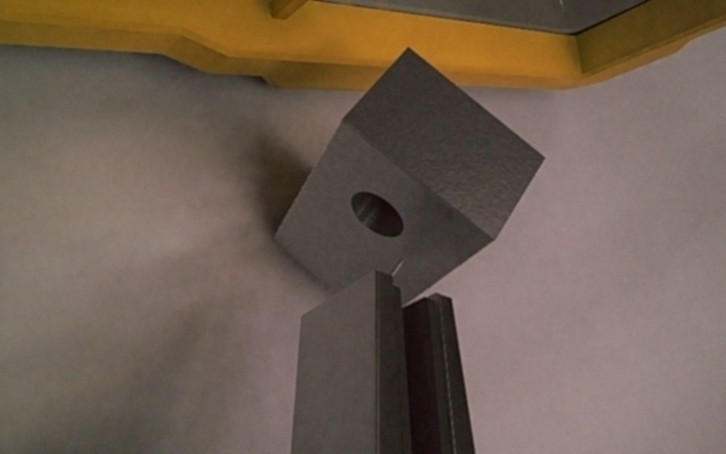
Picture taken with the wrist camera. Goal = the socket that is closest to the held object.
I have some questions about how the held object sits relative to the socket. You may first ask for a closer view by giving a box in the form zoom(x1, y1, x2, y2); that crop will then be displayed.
zoom(330, 170, 520, 360)
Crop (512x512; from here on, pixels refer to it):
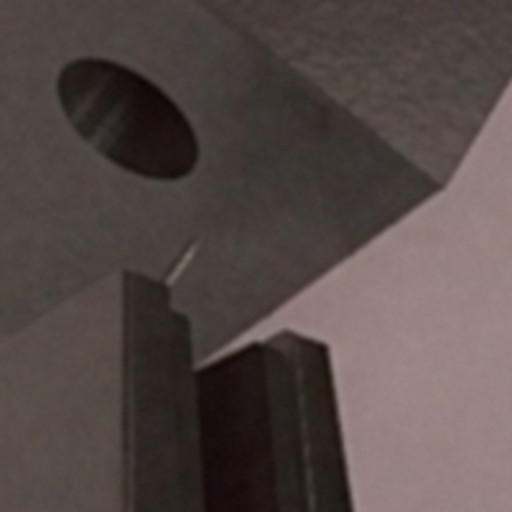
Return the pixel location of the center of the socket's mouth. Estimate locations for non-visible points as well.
(126, 120)
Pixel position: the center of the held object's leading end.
(202, 232)
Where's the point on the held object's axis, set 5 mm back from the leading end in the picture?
(169, 278)
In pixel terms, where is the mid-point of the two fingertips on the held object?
(121, 381)
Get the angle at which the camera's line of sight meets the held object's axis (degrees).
63°
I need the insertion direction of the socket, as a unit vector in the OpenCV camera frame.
[0.52, -0.68, 0.52]
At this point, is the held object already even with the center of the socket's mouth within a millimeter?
yes
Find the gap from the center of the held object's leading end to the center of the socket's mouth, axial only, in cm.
0.04 cm
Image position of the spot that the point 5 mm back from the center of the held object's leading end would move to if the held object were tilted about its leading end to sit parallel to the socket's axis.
(171, 277)
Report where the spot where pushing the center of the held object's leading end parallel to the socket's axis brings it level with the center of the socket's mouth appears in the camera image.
(205, 228)
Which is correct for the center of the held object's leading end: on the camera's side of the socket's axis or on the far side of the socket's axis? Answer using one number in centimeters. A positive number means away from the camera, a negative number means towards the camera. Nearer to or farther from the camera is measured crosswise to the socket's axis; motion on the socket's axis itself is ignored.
0.59
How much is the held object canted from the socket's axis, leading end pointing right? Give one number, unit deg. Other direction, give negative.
1
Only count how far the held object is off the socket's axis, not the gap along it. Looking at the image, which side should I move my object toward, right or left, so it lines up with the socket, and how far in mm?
Left, 9.9 mm
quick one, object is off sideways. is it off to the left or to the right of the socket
to the right
